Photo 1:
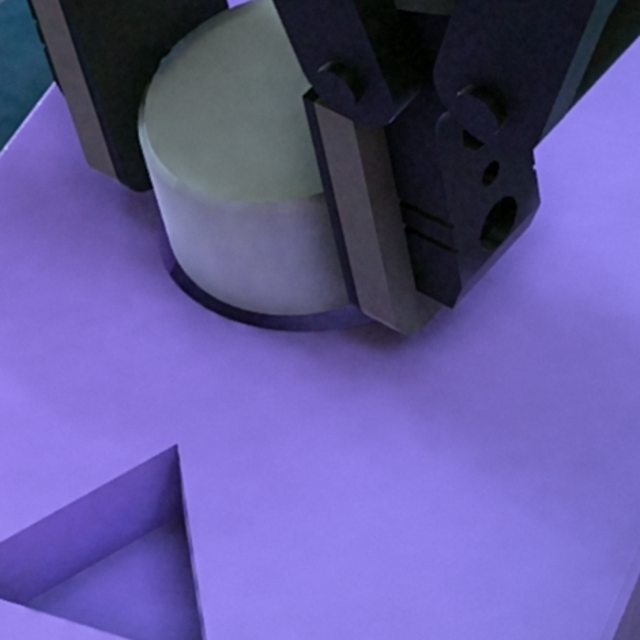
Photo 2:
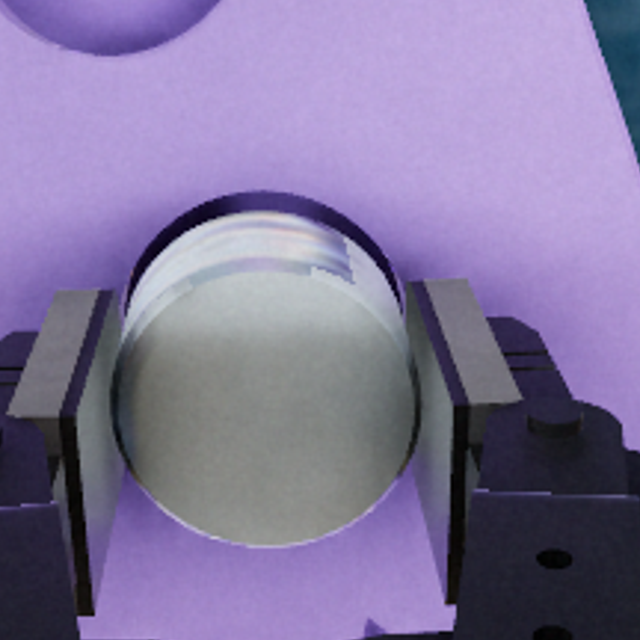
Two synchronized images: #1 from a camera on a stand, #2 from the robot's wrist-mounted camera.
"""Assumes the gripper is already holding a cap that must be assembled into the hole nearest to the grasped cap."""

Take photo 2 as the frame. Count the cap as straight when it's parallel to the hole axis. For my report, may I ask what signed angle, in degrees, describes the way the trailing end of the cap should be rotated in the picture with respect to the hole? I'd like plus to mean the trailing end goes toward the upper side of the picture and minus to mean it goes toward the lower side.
+11°
